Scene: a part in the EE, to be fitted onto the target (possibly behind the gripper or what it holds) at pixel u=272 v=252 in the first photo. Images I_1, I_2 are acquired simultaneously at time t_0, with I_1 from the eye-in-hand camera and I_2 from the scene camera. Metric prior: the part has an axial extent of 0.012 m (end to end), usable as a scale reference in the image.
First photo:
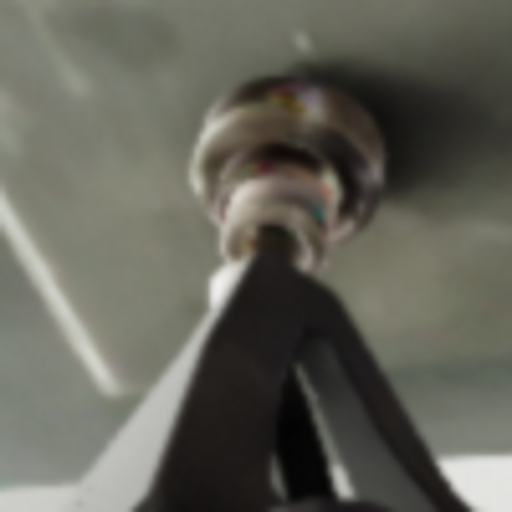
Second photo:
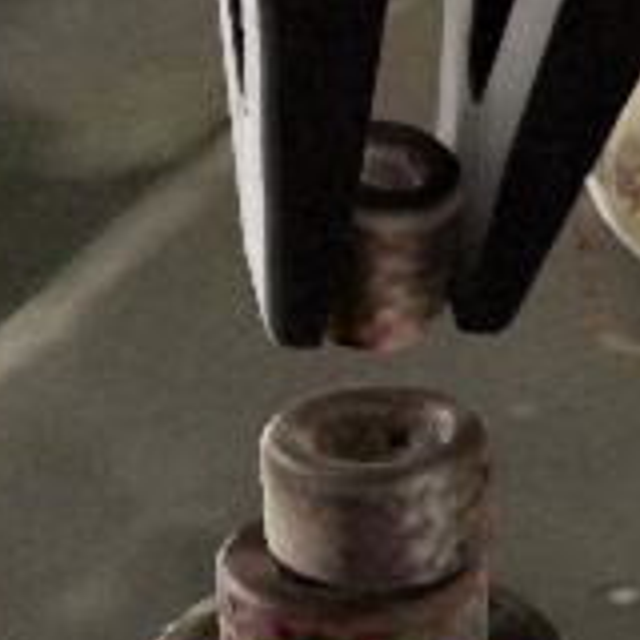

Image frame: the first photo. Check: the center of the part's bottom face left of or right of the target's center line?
left
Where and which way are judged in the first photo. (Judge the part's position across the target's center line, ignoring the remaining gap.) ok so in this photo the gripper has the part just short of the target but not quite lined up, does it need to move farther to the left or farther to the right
farther to the right
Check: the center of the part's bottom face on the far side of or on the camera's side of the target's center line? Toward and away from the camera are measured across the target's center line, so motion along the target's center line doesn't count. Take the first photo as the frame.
camera's side
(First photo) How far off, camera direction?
1 mm too close to the camera.
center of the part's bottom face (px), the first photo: (249, 281)
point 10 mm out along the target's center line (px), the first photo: (261, 302)
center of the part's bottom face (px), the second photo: (363, 306)
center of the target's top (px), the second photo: (374, 426)
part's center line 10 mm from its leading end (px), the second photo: (383, 191)
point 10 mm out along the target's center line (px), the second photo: (368, 294)
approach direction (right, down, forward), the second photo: [0.04, 0.89, 0.46]
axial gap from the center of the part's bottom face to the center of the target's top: 8 mm
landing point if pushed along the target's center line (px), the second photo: (368, 409)
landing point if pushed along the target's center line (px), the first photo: (258, 242)
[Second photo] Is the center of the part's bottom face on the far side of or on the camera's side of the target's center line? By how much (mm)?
far side, 3 mm
